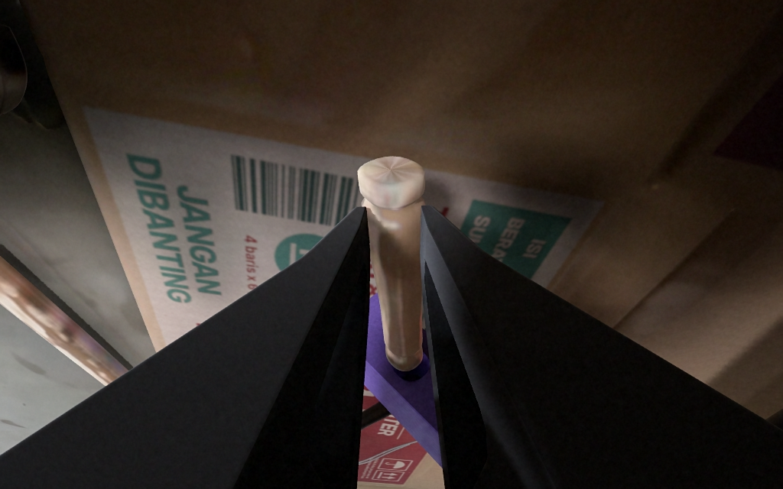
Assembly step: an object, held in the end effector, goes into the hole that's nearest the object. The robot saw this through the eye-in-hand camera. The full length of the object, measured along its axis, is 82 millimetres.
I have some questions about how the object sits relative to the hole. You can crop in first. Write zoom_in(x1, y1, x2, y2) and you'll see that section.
zoom_in(320, 260, 480, 420)
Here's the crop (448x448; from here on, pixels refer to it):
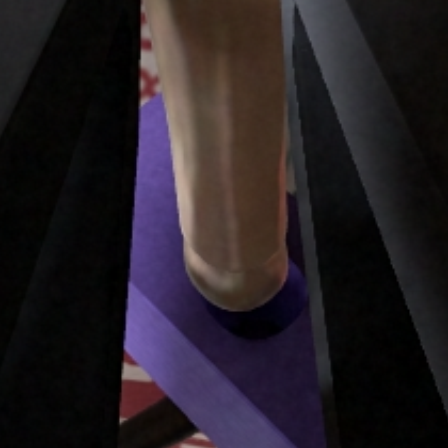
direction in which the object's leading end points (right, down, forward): [0.07, 0.76, 0.64]
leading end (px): [236, 265]
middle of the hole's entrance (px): [252, 287]
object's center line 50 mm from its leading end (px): [217, 11]
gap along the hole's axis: 0.0019 m

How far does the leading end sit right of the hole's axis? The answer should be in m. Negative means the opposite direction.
-0.0020

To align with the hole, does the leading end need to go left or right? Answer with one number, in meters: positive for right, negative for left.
+0.0020
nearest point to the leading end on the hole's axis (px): [251, 280]

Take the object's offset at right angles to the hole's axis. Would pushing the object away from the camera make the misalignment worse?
Yes

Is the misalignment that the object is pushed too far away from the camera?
Yes

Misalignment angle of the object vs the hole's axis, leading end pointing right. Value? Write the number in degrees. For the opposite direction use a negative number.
-1

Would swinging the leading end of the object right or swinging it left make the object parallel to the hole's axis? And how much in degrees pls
right, 1 degree
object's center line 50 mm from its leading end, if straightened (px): [207, 11]
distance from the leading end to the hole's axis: 0.0033 m
